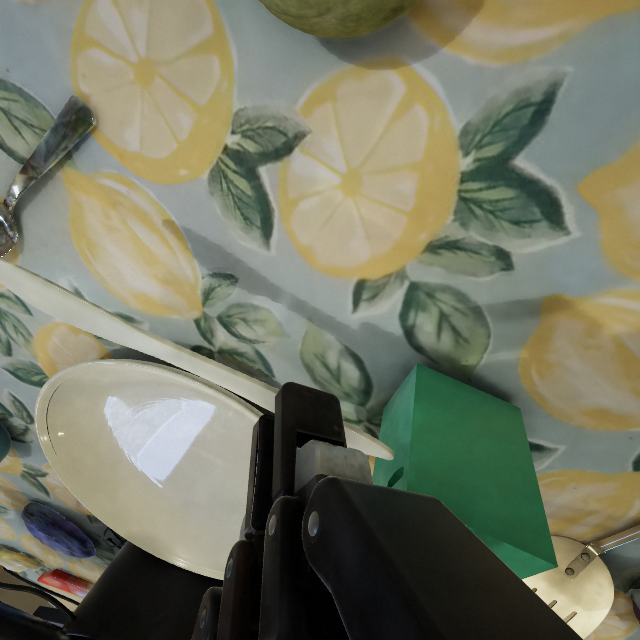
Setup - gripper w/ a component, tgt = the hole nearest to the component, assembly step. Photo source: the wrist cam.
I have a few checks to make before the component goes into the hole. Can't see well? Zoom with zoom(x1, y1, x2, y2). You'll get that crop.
zoom(330, 410, 450, 530)
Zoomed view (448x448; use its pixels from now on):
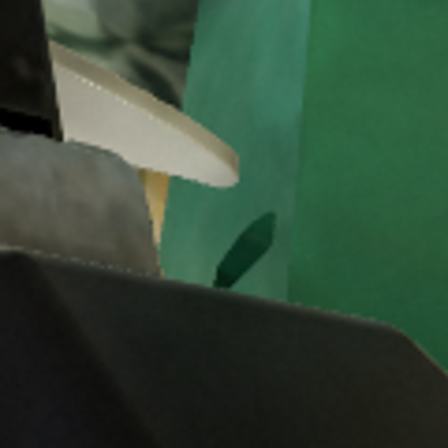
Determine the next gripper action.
Swing the component's rear end 11 degrees further from the camera, pivoting on its leading end. Shift the component 6.7 mm toward the bottom of the picture and 5.8 mm further from the camera. Then guide it straight in.
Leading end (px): [234, 173]
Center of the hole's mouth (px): [243, 252]
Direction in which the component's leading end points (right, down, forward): [0.87, 0.46, 0.15]
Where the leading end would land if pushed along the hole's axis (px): [282, 195]
